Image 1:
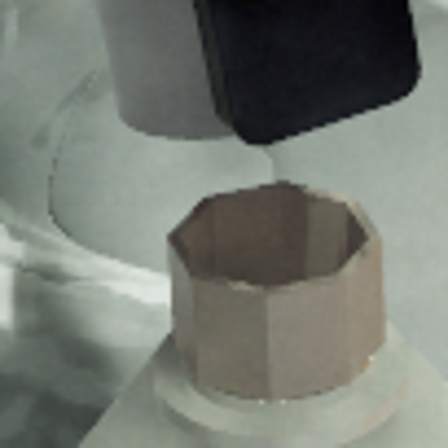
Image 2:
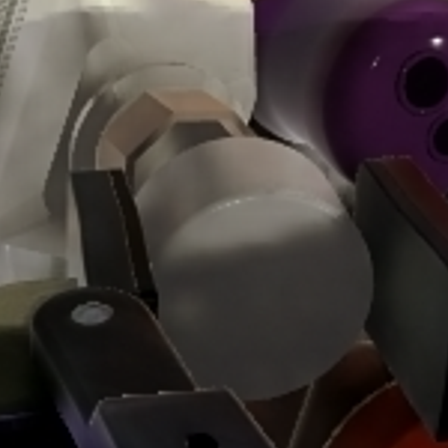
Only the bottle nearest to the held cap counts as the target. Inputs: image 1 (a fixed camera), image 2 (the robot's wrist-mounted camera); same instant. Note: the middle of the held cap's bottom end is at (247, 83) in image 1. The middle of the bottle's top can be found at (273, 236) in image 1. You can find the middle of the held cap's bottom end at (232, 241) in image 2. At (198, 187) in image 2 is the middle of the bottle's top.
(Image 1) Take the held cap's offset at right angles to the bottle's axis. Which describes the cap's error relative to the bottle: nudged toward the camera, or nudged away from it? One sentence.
It's nudged away from the camera.
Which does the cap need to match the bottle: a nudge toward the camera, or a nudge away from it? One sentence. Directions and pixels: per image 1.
It needs a nudge toward the camera.
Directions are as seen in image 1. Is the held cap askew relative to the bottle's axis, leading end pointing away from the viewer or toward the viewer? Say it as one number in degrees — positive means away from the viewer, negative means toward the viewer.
-8
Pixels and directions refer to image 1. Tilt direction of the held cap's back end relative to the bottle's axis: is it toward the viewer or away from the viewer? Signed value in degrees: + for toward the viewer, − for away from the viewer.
-8
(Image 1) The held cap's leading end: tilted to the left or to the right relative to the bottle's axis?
right
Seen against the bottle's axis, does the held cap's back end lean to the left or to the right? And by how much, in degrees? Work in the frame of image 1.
left, 8°
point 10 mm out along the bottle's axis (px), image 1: (269, 161)
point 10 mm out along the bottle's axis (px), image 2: (221, 208)
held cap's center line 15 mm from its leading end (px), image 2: (254, 291)
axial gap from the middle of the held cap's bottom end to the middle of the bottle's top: 19.7 mm
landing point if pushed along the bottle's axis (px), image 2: (186, 197)
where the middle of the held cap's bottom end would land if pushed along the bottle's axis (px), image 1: (256, 230)
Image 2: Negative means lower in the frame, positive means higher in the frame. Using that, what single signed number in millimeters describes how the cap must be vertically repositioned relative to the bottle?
+1.4 mm
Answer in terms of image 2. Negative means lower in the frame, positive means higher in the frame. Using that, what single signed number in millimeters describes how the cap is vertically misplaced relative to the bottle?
-1.4 mm
